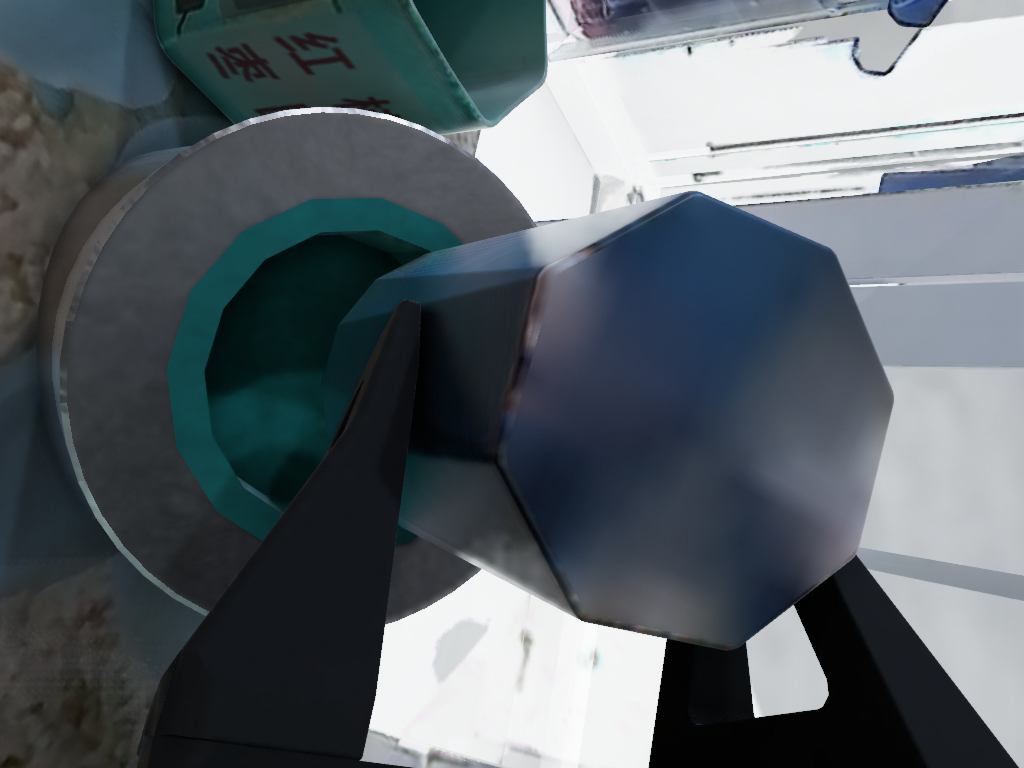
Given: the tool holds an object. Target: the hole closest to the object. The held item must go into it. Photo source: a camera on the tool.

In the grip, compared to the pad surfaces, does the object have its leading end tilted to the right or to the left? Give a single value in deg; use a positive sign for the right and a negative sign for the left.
-1
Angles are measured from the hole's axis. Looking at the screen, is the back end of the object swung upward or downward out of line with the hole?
upward
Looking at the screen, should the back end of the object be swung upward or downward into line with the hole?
downward
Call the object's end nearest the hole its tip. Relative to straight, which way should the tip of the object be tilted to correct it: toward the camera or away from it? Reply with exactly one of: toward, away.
toward
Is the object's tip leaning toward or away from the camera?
It's leaning away from the camera.
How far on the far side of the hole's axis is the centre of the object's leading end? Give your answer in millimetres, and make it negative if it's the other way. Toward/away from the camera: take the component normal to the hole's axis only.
25.5
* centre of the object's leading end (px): [467, 394]
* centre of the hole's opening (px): [362, 381]
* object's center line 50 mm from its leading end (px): [534, 402]
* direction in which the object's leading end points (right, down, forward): [-0.34, -0.02, 0.94]
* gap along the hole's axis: 11.4 mm
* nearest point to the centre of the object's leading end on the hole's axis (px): [379, 387]
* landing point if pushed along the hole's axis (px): [448, 389]
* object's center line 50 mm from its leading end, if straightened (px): [577, 424]
